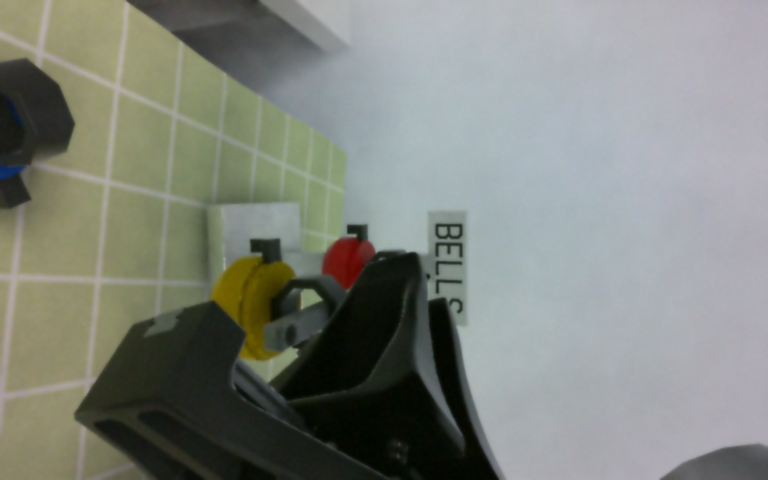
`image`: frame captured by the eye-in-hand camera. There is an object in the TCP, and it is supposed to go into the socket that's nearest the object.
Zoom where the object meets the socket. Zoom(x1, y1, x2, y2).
zoom(230, 300, 340, 410)
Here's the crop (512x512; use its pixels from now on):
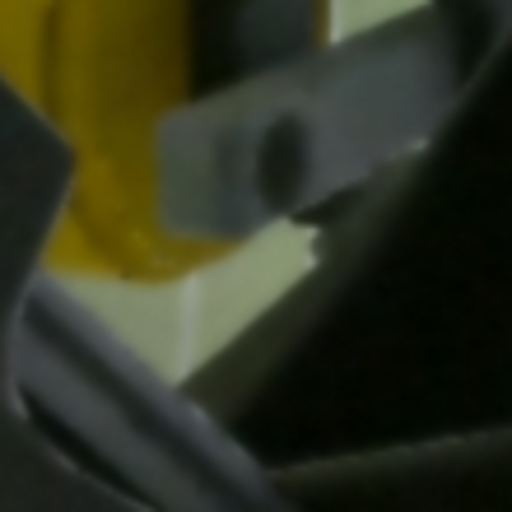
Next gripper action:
Swing the object's back end 28° toward the bottom of the picture, pivoting on its leading end. Shift the object 6.5 mm toward the top of the picture and 3.3 mm nearer to the camera. Then slide it straight in.
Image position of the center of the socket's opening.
(282, 161)
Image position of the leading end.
(314, 252)
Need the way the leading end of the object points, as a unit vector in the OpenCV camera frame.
[-0.88, 0.44, 0.20]
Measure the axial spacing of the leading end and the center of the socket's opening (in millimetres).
1.9
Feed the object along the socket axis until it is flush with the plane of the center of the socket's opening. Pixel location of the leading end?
(292, 250)
